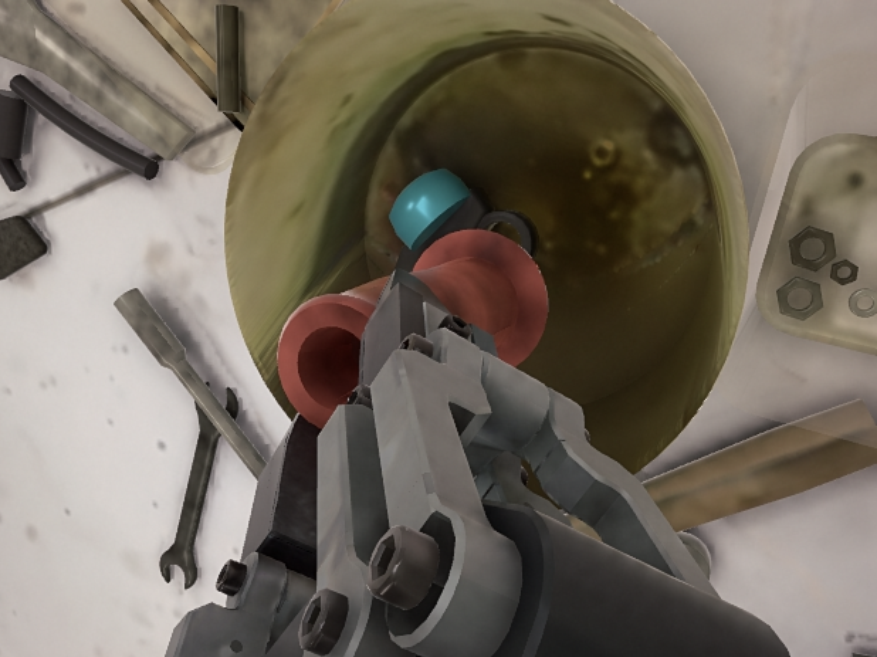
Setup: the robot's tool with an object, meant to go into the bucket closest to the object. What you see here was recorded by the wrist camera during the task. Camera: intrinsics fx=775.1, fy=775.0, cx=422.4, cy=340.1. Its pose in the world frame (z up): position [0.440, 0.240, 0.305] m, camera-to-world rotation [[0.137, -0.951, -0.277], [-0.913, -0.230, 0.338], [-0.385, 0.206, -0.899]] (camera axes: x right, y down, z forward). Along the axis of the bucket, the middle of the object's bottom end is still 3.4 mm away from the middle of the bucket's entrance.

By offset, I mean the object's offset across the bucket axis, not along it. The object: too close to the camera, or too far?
Too close
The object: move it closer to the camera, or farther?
Farther
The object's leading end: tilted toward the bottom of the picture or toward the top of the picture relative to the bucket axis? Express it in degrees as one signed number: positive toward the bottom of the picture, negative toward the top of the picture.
0.7
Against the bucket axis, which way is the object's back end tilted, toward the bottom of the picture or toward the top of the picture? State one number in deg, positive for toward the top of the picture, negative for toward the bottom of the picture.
0.7
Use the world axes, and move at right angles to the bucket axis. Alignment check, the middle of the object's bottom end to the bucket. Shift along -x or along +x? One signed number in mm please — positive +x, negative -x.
9.6
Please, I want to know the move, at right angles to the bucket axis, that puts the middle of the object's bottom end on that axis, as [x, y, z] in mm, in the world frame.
[9.6, 11.2, 0.0]
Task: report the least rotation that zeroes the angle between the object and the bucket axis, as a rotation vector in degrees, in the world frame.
[0, -1, 0]
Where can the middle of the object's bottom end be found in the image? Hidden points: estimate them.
[478, 302]
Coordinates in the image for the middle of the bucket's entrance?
[451, 261]
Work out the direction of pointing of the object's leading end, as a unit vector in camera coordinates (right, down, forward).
[0.39, -0.19, 0.90]
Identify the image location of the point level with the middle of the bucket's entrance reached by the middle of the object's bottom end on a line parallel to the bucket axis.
[481, 300]
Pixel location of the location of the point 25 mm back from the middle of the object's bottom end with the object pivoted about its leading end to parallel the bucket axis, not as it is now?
[447, 317]
